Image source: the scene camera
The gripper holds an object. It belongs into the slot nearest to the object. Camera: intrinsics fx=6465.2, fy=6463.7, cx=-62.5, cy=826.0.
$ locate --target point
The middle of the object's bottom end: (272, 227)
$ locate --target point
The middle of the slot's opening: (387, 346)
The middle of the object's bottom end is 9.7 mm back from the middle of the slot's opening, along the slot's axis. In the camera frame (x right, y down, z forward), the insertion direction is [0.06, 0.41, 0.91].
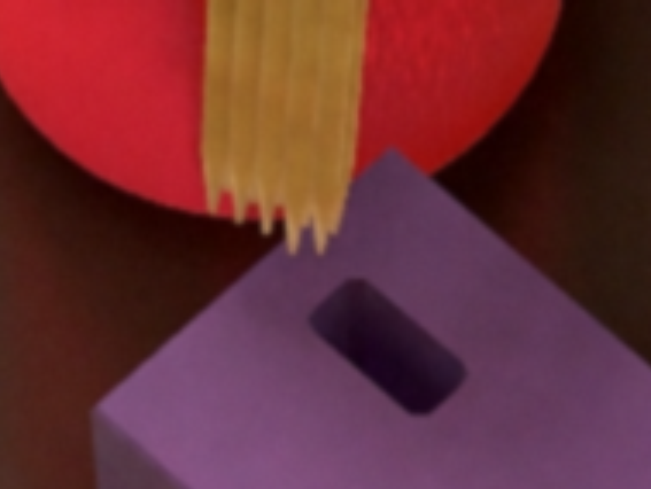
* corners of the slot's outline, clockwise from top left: (300, 320), (356, 270), (475, 373), (419, 423)
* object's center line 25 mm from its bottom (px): (285, 17)
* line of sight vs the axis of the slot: 29°
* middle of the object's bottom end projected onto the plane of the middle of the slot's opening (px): (274, 297)
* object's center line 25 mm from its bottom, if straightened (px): (265, 32)
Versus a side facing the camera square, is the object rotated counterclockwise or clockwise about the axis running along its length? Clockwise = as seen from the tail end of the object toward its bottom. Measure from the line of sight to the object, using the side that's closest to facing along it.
clockwise
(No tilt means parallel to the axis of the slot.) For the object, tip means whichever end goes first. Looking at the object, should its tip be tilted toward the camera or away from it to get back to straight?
away
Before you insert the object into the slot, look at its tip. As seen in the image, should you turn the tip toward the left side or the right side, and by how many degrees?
The right side, 3 degrees
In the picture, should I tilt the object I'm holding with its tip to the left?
No
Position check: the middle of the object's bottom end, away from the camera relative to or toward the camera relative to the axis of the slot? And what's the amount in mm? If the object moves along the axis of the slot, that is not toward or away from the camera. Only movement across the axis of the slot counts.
away, 4 mm
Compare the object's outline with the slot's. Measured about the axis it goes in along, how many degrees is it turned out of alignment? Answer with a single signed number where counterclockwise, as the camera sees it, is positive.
+17 degrees
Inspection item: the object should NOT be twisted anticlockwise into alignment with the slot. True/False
True
